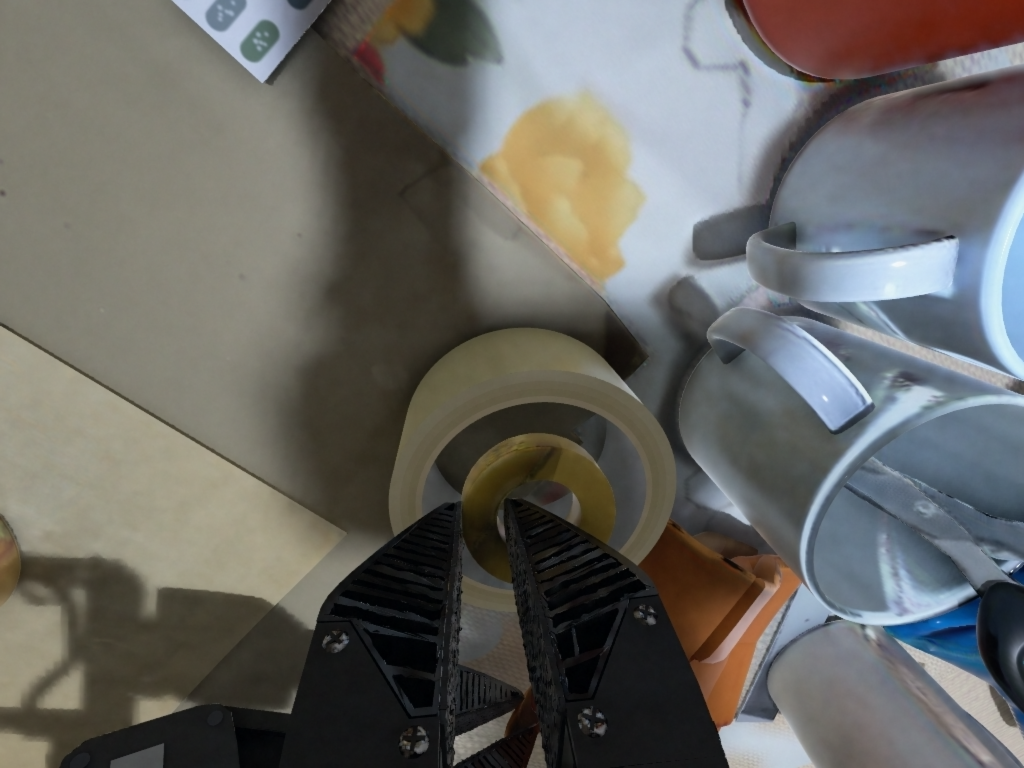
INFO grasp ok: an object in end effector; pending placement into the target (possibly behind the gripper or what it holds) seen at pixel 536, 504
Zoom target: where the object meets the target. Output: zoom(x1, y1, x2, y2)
zoom(400, 240, 820, 660)
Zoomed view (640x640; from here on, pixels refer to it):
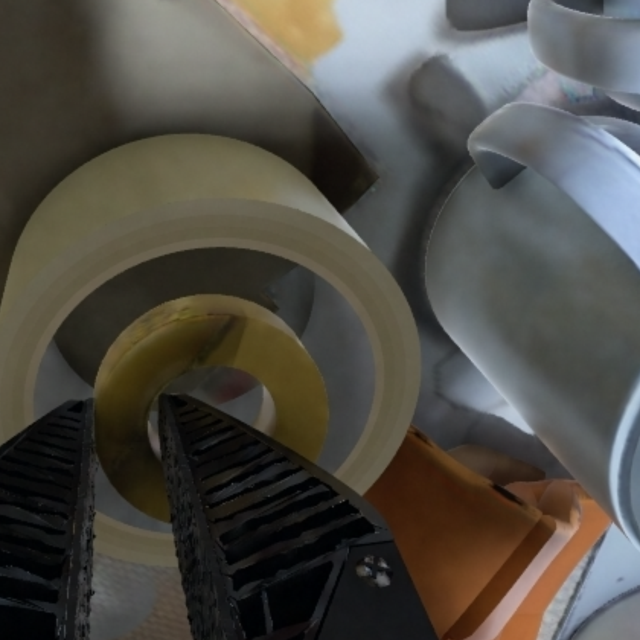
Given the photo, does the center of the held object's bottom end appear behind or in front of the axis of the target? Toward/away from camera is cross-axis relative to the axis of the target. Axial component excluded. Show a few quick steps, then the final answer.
Leading end at (204, 396), target at (208, 403)
Gap along the axis ≈ 3.8 mm
Pushed straight in, it lands at (201, 386)
Its miss has a component of 18.5 px toward the viewer
Scale that way ≈ 3.75 px/mm
Offset = 18.5 / 3.75 = 4.9 mm
So: In front
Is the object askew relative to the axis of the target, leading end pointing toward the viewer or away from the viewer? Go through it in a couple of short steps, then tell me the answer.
If it were straight, the object would be seen about 37° from end-on
It's seen about 30° from end-on
Its tail end leans 37 - 30 = 7° toward the viewer, so its leading end points away from the viewer
So: Away
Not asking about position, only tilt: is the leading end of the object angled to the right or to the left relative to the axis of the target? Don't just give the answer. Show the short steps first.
Leading end at (204, 396)
10 mm back along its center line: (211, 421)
If it were straight, that would be at (211, 427)
The difference has a component of 1.7 px to the right
At about 5.02 px/mm, that's 1.7 / 5.02 = 0.3 mm
Its tail end leans asin(0.3 / 10) = 2° that way, so its leading end points to the left
So: Left
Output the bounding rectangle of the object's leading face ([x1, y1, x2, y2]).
[93, 292, 312, 492]
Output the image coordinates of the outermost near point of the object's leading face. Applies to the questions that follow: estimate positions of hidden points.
(179, 296)
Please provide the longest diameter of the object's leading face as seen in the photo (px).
221 px
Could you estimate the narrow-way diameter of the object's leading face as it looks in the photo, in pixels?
196 px
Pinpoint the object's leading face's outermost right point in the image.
(310, 368)
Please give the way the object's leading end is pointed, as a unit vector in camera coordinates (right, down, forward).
[-0.11, -0.25, 0.96]
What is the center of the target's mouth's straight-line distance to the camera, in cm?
16.1 cm
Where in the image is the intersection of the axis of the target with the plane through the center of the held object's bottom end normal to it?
(210, 414)
